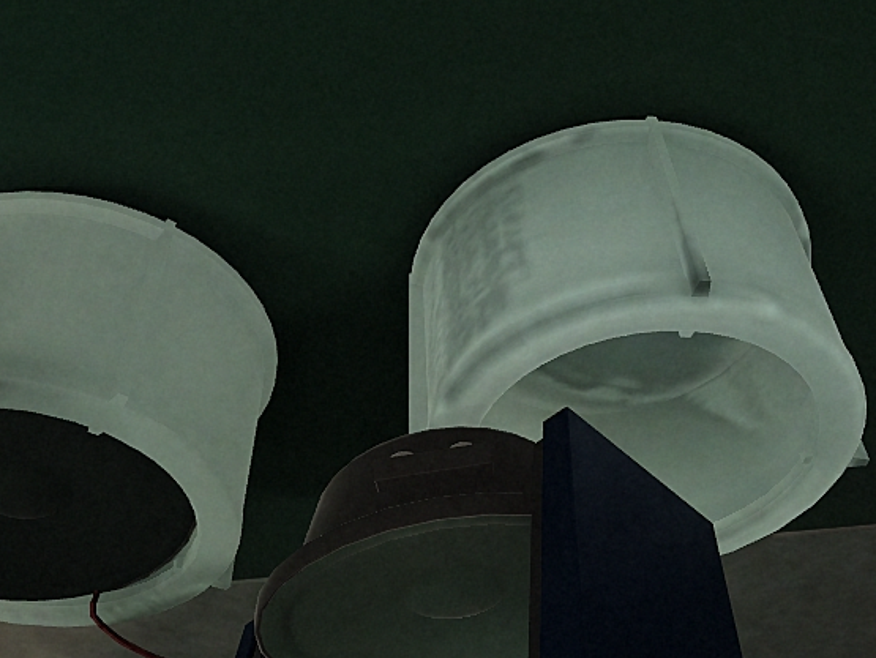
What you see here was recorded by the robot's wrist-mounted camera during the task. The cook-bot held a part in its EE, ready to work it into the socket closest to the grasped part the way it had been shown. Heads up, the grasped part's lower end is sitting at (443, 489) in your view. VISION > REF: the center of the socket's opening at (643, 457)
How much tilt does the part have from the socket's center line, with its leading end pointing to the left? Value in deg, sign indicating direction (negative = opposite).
4
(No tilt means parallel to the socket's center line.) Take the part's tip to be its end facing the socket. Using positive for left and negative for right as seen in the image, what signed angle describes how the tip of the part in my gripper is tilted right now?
4°
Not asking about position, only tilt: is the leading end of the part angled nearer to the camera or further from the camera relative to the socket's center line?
nearer
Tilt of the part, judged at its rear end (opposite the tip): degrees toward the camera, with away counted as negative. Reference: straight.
-5°
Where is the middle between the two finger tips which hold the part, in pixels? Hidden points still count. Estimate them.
(461, 584)
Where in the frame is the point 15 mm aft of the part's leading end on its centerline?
(456, 587)
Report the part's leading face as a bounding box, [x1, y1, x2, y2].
[324, 418, 560, 549]
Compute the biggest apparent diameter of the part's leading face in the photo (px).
238 px
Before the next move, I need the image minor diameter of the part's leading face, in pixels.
128 px
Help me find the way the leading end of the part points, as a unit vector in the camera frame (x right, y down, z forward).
[-0.12, -0.73, 0.67]
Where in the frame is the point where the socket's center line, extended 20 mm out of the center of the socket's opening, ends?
(670, 580)
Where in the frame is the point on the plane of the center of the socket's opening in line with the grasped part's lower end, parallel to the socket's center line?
(442, 465)
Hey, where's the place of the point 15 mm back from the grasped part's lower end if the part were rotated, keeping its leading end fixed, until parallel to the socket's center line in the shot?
(446, 583)
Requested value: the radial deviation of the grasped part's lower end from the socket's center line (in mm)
28.9 mm
